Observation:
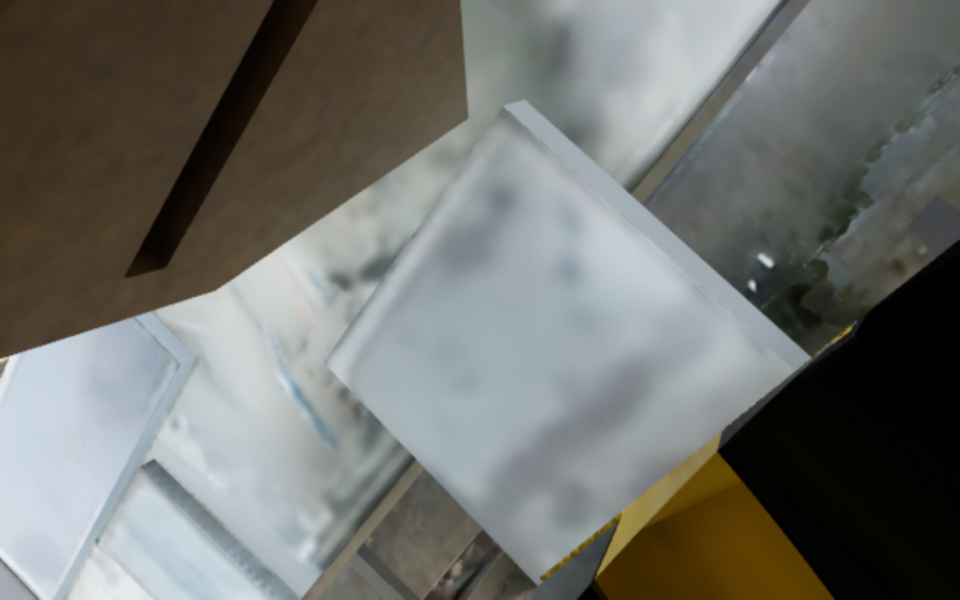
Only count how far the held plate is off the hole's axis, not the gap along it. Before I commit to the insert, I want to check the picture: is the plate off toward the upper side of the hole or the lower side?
It's off toward the upper side in the picture.
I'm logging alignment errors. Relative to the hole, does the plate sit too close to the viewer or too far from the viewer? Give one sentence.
It sits too far from the viewer.
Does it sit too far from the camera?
Yes.
